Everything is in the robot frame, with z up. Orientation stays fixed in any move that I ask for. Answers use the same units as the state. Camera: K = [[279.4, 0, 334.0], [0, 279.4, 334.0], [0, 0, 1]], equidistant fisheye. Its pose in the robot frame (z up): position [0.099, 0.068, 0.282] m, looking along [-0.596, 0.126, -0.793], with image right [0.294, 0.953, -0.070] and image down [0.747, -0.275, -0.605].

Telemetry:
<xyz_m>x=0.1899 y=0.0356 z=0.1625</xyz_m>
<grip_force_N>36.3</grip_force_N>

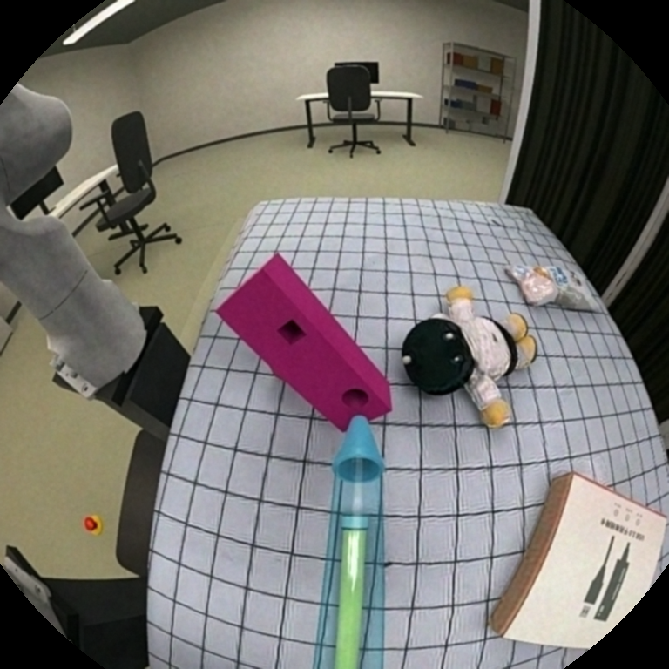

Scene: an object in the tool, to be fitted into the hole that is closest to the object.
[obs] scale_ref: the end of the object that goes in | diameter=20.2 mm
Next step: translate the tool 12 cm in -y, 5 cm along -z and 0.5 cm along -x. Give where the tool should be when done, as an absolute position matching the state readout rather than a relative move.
x=0.1849 y=-0.0844 z=0.1125

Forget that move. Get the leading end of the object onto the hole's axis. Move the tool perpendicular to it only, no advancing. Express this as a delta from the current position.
x=-0.0024 y=-0.0028 z=0.0032
